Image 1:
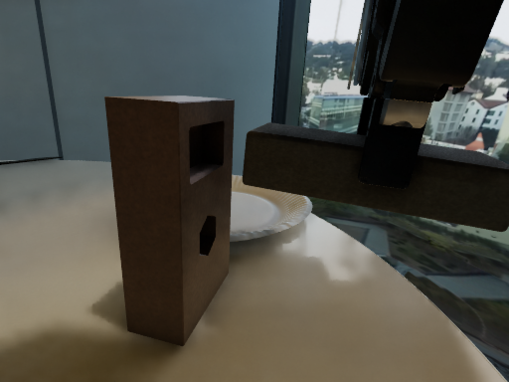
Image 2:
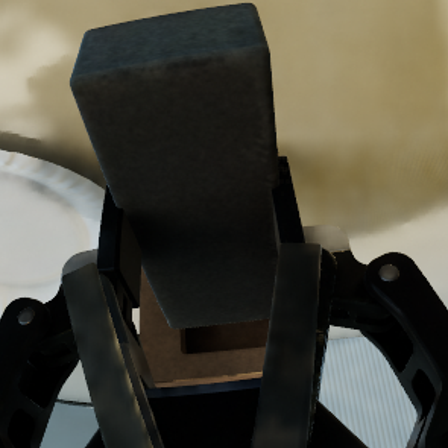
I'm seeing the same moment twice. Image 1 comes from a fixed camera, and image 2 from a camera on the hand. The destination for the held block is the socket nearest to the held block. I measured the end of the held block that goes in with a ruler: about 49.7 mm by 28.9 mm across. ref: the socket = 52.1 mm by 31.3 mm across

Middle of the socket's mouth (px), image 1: (208, 149)
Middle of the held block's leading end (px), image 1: (254, 149)
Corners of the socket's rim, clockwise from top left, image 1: (189, 127), (224, 119), (223, 164), (189, 185)
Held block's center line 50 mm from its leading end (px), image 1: (342, 163)
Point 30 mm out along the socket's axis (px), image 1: (256, 154)
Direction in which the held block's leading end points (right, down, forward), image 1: [-0.96, -0.18, 0.20]
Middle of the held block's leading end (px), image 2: (225, 297)
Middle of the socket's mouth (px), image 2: (232, 320)
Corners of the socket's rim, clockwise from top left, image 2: (178, 298), (281, 286), (289, 344), (180, 355)
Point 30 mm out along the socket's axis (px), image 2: (225, 291)
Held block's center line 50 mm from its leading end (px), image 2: (208, 223)
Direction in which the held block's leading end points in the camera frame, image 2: [0.10, 0.62, 0.78]
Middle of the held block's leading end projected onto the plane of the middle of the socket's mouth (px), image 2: (231, 325)
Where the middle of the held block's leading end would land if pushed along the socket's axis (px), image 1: (209, 145)
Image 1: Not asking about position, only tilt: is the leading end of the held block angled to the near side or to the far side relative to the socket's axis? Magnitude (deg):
Near side, 1 deg
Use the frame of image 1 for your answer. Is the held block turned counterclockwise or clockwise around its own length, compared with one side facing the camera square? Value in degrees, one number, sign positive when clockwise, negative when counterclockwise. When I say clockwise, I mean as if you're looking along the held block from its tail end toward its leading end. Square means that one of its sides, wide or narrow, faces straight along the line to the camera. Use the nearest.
-13
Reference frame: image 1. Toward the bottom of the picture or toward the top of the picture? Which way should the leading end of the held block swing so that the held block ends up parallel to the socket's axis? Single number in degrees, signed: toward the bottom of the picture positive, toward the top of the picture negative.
3
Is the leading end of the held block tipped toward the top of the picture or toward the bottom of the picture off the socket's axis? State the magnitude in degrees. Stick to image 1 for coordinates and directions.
Up, 3 deg
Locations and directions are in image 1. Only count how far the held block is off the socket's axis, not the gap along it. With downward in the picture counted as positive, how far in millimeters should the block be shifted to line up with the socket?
+2.5 mm
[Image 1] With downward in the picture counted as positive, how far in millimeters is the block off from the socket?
-2.5 mm
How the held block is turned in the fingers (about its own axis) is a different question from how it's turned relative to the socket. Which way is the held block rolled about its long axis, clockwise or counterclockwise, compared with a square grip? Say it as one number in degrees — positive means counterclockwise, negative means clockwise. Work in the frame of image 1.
1
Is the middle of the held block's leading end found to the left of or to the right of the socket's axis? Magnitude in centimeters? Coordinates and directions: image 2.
Left, 0.09 cm
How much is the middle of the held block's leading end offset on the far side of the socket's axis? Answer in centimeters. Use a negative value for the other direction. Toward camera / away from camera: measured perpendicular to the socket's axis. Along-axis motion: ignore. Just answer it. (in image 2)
-0.23
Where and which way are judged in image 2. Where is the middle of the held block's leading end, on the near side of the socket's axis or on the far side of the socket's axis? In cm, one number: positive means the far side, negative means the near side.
-0.23
